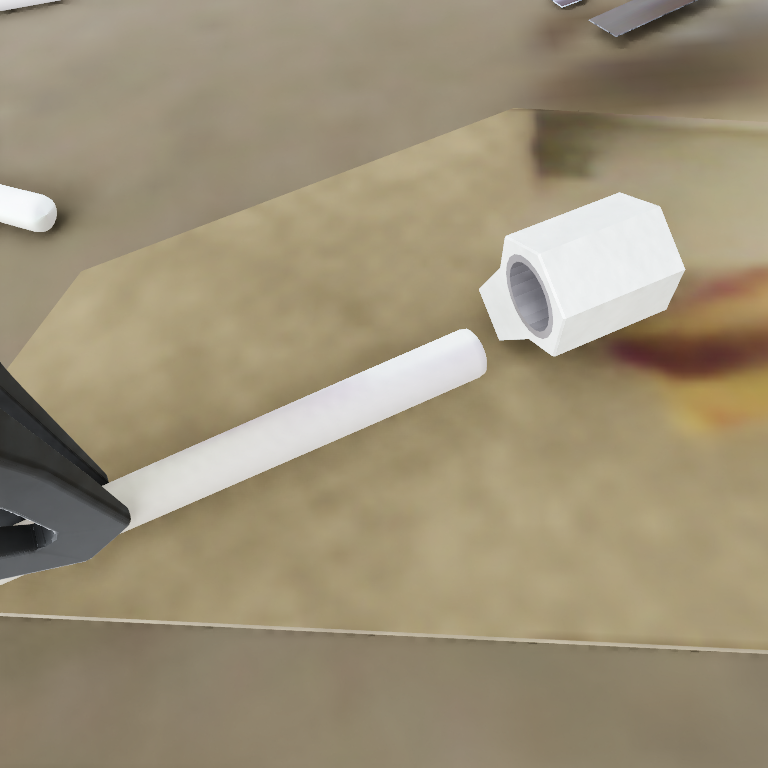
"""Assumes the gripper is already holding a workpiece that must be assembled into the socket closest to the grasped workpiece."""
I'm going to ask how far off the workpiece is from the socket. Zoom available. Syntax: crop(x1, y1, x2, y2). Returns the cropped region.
crop(270, 150, 610, 490)
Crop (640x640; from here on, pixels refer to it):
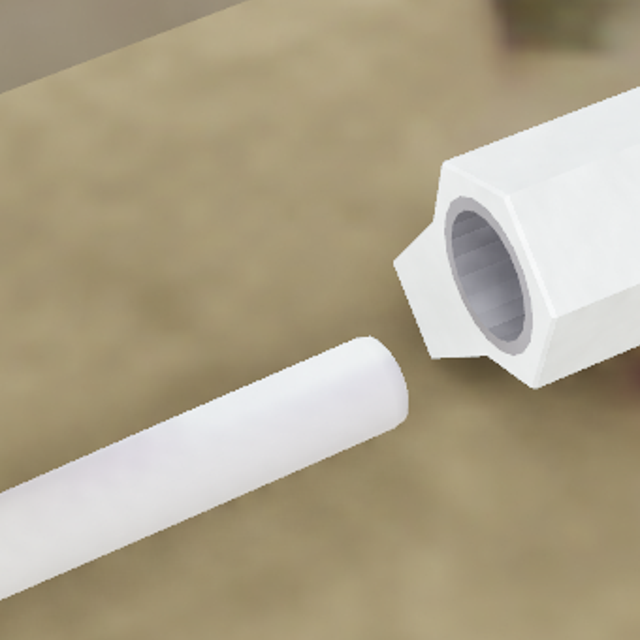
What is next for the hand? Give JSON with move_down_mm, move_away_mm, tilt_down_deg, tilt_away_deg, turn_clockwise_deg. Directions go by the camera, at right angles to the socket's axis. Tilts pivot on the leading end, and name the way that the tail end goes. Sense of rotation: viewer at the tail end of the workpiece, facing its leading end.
{"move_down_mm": -6.8, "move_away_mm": -3.6, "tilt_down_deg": -1, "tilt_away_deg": 0, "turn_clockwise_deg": 0}
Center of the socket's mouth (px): (486,276)
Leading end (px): (391,375)
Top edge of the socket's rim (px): (460,210)
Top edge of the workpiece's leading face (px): (372,332)
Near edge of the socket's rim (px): (513,264)
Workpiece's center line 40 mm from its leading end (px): (89,507)
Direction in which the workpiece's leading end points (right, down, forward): [0.90, -0.39, 0.18]
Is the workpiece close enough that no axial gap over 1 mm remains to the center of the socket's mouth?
No
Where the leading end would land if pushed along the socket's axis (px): (496,332)
